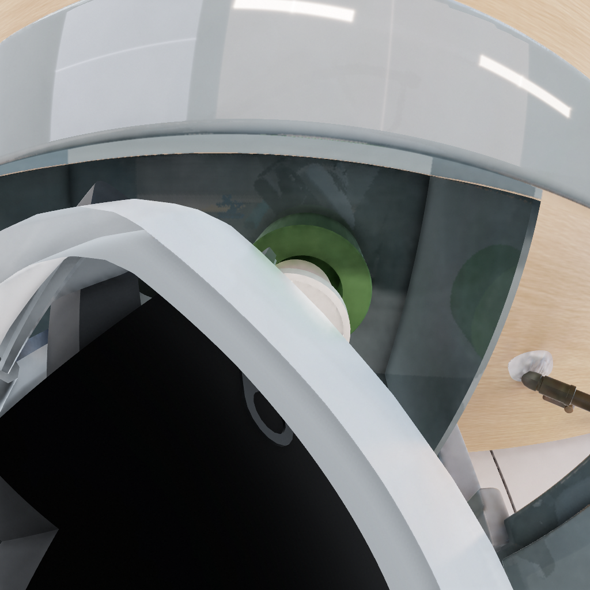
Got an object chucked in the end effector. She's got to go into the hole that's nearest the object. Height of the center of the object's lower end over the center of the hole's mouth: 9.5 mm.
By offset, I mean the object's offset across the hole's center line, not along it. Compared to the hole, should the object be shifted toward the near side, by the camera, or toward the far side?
Toward the far side, 2.6 mm.
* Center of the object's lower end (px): (295, 295)
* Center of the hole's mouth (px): (302, 293)
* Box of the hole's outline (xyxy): [263, 255, 342, 327]
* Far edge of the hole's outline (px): (296, 327)
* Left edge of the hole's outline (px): (263, 286)
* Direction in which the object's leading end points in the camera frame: [0.08, -0.34, 0.94]
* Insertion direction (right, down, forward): [0.08, -0.42, 0.90]
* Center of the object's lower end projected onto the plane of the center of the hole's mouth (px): (297, 288)
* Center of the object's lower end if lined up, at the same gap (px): (301, 300)
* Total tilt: 5°
